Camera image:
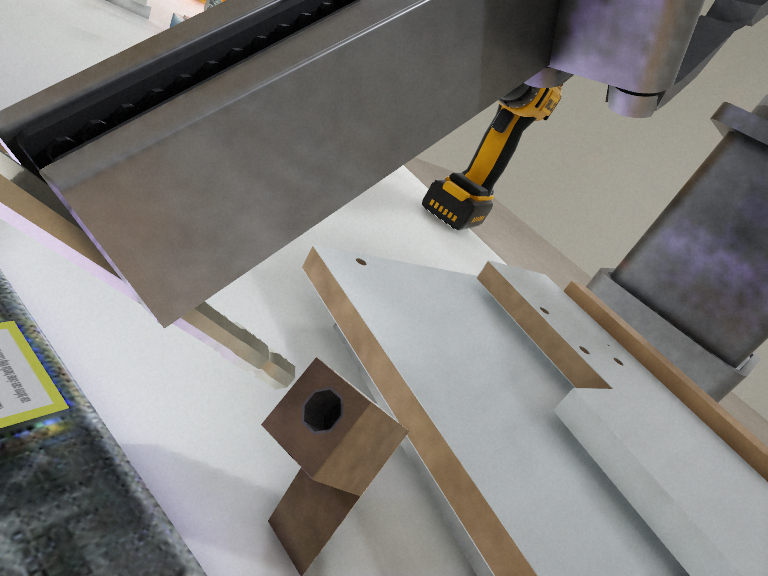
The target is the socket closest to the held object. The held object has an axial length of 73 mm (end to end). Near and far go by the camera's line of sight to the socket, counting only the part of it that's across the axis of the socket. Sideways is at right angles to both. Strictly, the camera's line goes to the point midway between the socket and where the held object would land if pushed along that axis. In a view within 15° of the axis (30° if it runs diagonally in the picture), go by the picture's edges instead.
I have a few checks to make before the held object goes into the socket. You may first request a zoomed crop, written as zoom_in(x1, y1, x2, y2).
zoom_in(160, 290, 390, 520)
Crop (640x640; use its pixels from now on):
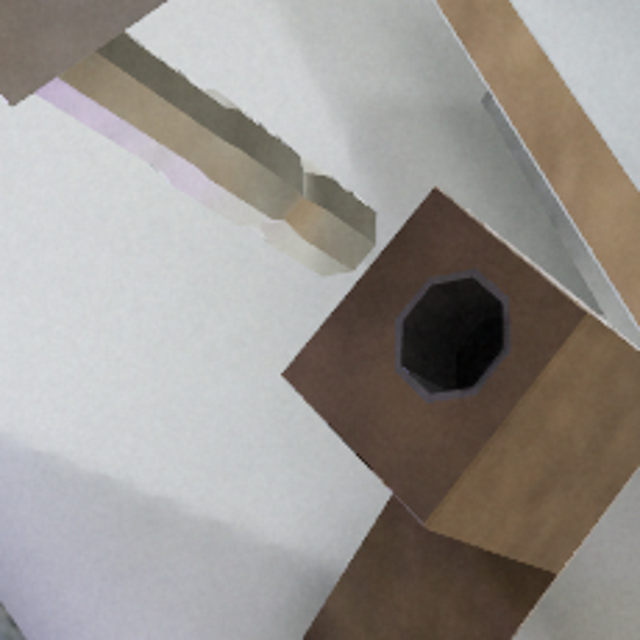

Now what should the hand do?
Swing the held object's rear end 5° away from the viewer, pivoting on its leading end. Shift the held object 0.0018 m toward the bottom of the picture and 0.0015 m toward the viewer. Then guide it straight in.
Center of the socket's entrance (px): (451, 334)
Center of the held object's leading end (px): (339, 234)
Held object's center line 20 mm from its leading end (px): (193, 136)
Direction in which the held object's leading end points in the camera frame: [0.27, 0.45, 0.85]
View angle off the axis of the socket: 32°
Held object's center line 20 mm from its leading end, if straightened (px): (171, 126)
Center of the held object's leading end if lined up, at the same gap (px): (339, 265)
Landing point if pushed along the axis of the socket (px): (450, 306)
